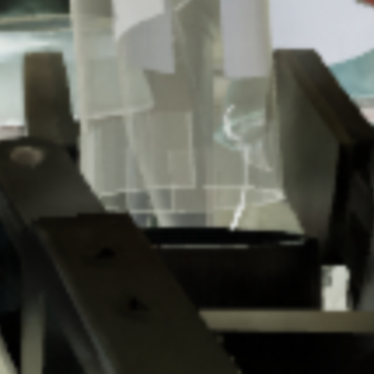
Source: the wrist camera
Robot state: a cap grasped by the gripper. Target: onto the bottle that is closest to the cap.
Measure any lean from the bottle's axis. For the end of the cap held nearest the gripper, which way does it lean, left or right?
left
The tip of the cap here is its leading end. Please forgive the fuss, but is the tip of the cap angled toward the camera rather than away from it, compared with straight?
Yes
